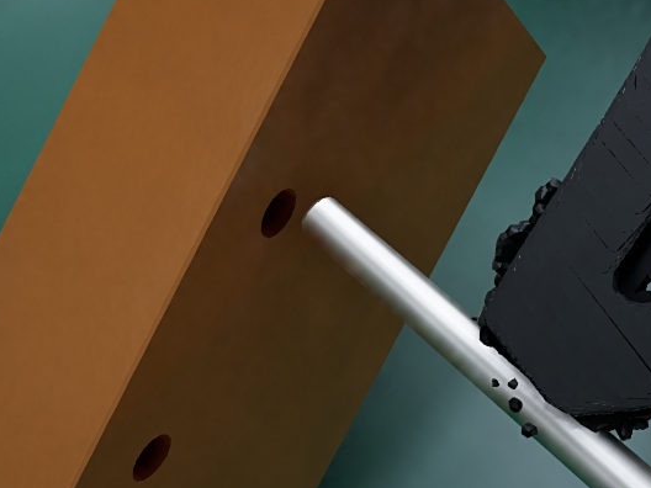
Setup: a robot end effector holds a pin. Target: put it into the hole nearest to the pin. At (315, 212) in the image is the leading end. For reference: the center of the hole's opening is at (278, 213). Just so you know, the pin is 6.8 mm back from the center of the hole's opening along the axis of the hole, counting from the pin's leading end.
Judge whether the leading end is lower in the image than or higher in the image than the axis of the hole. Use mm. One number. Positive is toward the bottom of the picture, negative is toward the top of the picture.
-2.6
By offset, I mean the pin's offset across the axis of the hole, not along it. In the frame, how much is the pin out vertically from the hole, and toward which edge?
2.6 mm, toward the top edge
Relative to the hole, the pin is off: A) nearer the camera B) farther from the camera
A
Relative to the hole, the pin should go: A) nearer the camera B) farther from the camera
B
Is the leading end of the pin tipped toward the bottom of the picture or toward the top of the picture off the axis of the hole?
Up
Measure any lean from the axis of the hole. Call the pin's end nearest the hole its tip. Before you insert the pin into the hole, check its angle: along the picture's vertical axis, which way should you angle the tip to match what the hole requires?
Down
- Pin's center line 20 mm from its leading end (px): (425, 308)
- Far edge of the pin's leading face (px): (323, 217)
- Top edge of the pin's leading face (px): (329, 195)
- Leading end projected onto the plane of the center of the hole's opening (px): (276, 190)
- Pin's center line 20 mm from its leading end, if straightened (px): (442, 283)
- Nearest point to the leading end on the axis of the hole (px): (316, 235)
